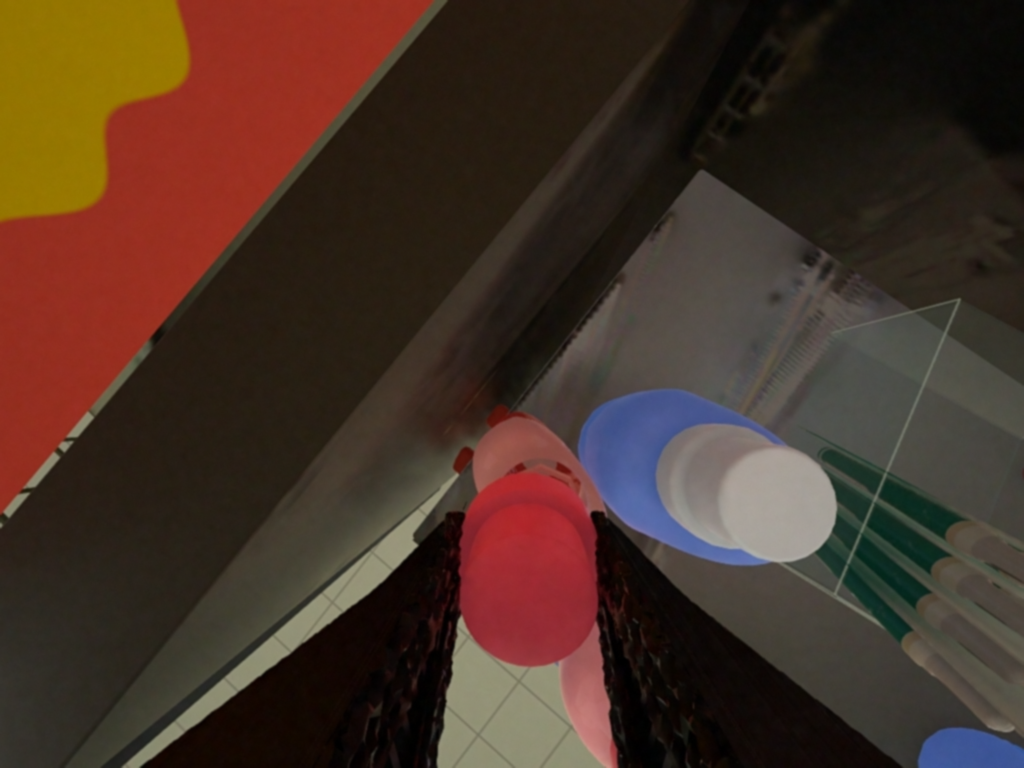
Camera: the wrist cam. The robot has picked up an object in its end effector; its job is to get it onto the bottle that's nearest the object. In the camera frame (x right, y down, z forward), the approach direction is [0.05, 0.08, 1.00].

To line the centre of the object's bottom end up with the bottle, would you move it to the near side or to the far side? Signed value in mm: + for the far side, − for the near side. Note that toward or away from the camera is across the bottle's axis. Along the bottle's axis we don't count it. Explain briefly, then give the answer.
Leading end at (527, 538), bottle at (541, 511)
Gap along the axis ≈ 26.5 mm
Pushed straight on, it lands at (528, 511)
Its miss has a component of 1.0 px to the near side
Scale that way ≈ 2.94 px/mm
Offset = 1.0 / 2.94 = 0.3 mm
=> 0.3

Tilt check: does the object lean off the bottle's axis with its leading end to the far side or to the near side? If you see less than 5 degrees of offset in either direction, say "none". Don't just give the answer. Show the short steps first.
If it were straight, the object would be seen about 19° from end-on
It's seen about 26° from end-on
Its tail end leans 26 - 19 = 7° to the far side, so its leading end points to the near side
=> Near side
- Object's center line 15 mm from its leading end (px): (528, 569)
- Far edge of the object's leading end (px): (531, 602)
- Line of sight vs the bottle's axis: 15 degrees
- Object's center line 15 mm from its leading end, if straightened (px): (527, 561)
